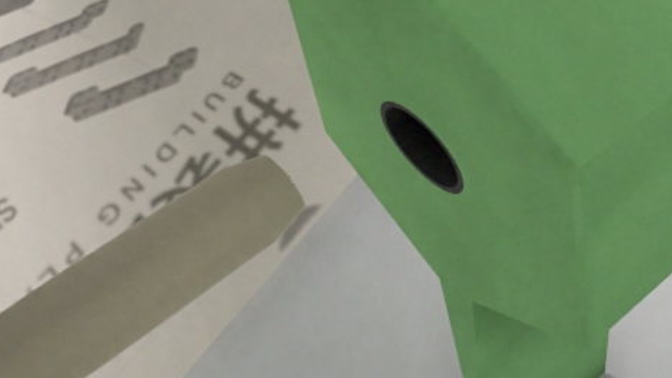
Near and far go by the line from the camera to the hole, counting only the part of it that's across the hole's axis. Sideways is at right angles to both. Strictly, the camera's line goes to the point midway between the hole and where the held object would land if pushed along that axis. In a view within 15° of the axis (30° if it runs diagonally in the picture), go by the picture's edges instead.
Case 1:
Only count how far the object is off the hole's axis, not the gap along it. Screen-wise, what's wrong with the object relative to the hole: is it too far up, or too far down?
It's too far up on the screen.
